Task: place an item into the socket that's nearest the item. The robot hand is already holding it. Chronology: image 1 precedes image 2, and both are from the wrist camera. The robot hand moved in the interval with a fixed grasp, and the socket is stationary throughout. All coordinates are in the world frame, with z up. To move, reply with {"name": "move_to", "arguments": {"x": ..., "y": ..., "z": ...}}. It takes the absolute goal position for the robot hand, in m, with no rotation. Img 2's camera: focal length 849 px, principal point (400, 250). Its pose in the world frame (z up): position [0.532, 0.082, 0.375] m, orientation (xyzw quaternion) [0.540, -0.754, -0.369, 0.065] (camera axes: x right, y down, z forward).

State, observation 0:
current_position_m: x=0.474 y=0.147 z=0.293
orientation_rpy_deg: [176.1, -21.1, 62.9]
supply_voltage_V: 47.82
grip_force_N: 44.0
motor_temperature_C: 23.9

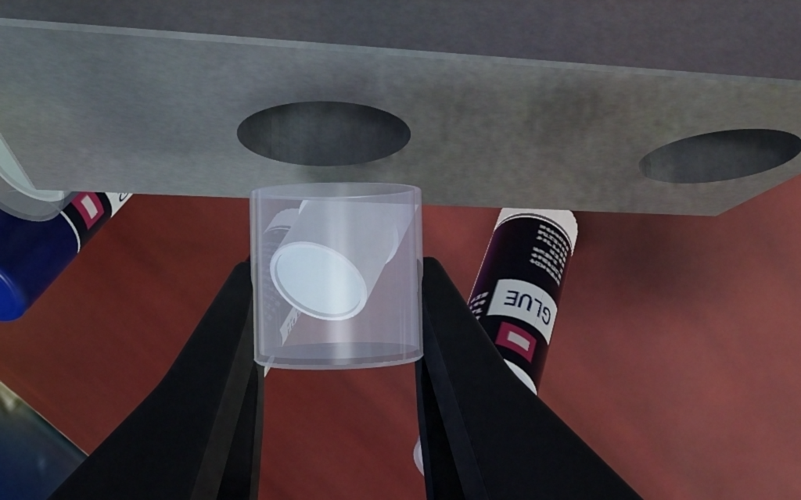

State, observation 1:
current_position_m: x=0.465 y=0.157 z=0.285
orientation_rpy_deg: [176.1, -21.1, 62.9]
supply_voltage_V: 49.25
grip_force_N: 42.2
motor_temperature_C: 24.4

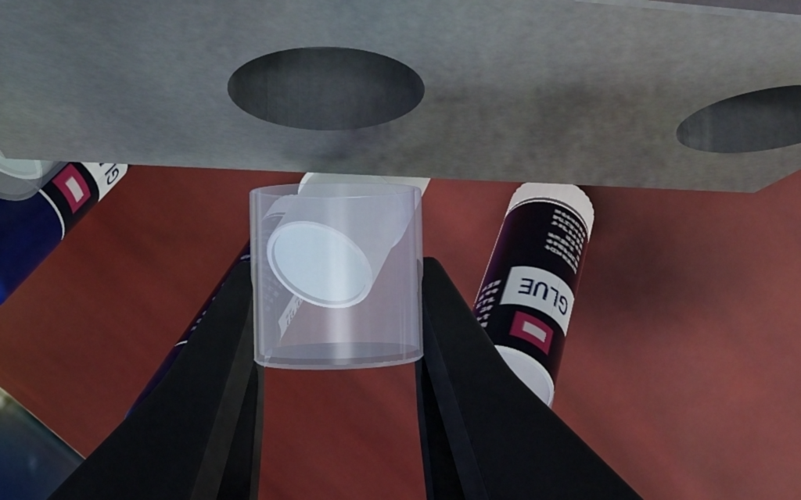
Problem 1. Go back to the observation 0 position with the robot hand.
{"name": "move_to", "arguments": {"x": 0.474, "y": 0.147, "z": 0.293}}
